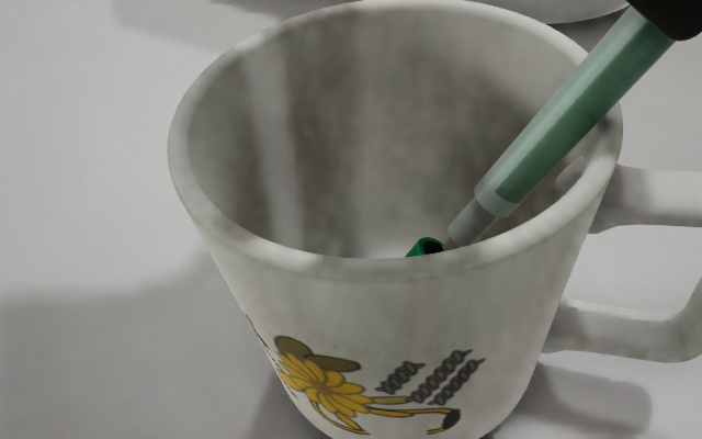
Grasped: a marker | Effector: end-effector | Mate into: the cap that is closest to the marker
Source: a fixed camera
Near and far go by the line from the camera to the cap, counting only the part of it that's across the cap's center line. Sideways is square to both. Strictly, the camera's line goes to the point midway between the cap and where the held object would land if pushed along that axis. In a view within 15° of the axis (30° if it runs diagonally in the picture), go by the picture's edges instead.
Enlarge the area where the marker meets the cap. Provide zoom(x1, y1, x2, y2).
zoom(390, 190, 530, 330)
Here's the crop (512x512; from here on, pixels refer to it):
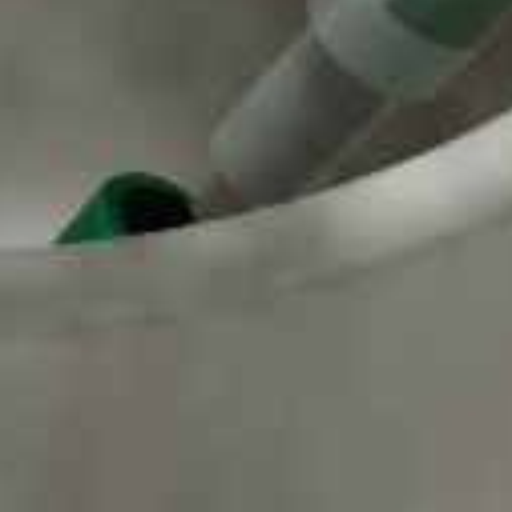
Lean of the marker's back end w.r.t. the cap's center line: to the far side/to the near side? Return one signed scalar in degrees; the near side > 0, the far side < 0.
2
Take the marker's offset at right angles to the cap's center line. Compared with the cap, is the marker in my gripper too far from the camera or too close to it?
It's too close to the camera.
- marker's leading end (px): (186, 243)
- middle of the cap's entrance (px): (165, 227)
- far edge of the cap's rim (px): (186, 204)
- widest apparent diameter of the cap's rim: 107 px
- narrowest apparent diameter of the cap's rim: 63 px
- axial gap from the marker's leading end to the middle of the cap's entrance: 2.1 mm
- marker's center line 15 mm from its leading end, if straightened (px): (316, 99)
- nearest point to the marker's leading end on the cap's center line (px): (181, 208)
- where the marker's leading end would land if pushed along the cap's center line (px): (170, 261)
